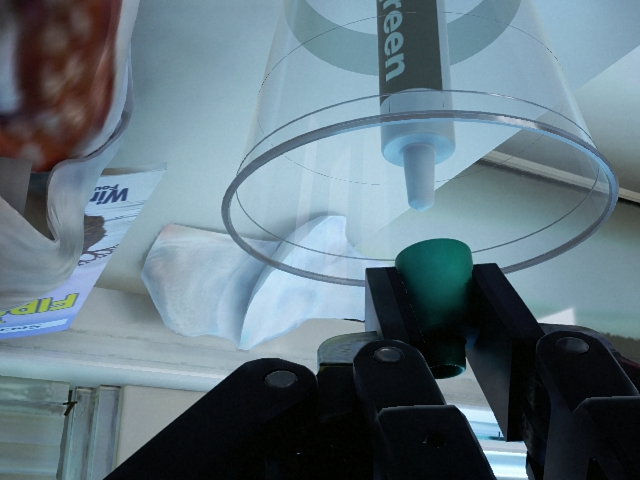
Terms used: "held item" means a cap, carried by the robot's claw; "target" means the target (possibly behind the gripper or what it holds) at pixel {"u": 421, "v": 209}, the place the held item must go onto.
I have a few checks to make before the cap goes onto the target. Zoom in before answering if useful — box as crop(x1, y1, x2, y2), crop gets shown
crop(280, 150, 510, 380)
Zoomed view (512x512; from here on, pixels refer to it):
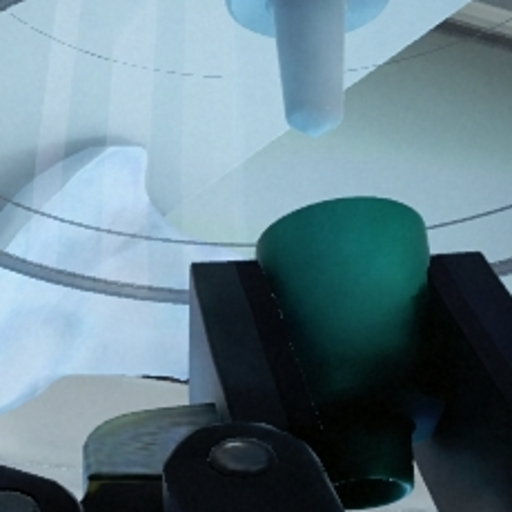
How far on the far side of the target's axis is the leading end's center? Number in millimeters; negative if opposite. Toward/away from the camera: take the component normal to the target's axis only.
0.0
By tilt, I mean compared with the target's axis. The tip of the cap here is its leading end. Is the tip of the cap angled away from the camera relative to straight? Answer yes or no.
yes
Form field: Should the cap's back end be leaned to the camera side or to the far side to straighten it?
The back end should be leaned 5° to the far side.
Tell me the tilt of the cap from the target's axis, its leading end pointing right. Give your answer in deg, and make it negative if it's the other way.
-1
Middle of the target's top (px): (315, 131)
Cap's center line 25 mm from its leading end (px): (358, 468)
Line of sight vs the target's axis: 64°
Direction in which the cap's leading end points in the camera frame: [-0.01, -0.88, 0.48]
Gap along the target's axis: 11.7 mm
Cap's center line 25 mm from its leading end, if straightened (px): (355, 475)
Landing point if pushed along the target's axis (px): (331, 130)
